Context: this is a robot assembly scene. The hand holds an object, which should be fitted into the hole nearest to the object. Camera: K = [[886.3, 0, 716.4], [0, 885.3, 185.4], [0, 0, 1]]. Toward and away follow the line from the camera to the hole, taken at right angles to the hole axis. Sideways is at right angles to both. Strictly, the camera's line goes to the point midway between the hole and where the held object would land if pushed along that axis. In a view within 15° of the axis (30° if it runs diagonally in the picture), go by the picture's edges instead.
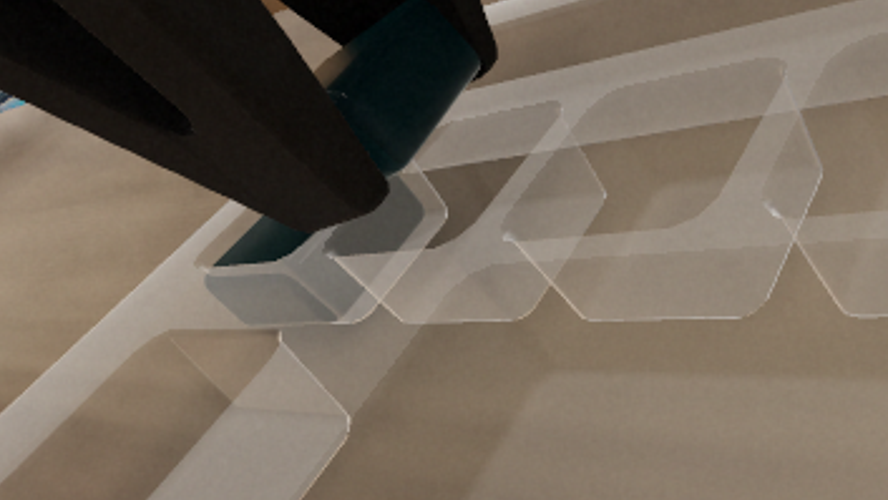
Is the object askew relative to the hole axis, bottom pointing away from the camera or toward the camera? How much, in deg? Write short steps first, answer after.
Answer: If it were straight, the object would be seen about 72° from end-on
It's seen about 79° from end-on
Its top leans 79 - 72 = 7° away from the camera, so its bottom points toward the camera
Final answer: toward, 7°

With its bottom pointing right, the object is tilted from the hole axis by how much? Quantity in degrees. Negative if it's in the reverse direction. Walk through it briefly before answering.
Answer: Bottom at x=397, y=143
10 mm back along its center line: x=323, y=73
If it were straight, that would be at x=335, y=66
The difference has a component of 14.0 px left
At about 10.33 px/mm, that's 14.0 / 10.33 = 1.4 mm
Its top leans asin(1.4 / 10) = 8° that way, so its bottom points right
Final answer: 8

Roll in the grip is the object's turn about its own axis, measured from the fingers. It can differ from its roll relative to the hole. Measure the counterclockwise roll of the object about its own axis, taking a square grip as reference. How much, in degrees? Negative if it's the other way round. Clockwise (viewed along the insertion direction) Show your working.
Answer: Across its bottom, its midline runs from x=347, y=208 to x=440, y=87
Square in the fingers, that would run from x=337, y=212 to x=449, y=82
So it's rolled about 11° counterclockwise
Final answer: 11

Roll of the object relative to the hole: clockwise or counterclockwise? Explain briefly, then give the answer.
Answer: Across its bottom, its midline runs from x=347, y=208 to x=440, y=87
Matched to the hole, that would run from x=339, y=212 to x=448, y=83
So it's rolled about 9° counterclockwise
Final answer: counterclockwise

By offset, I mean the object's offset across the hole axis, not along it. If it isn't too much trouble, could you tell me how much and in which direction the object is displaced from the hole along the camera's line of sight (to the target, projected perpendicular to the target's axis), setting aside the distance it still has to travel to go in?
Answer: 2.3 mm away from the camera

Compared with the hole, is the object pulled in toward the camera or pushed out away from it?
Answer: Pushed out

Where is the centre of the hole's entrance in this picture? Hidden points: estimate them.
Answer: x=442, y=177

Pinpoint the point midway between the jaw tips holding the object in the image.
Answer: x=413, y=145

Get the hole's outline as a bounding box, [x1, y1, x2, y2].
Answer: [312, 98, 571, 256]

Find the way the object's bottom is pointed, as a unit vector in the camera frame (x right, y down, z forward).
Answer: [0.59, 0.68, 0.44]

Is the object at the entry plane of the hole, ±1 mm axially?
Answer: no

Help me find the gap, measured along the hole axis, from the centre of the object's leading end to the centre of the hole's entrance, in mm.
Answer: 5.1 mm

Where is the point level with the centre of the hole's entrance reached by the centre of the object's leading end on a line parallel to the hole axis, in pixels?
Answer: x=426, y=179
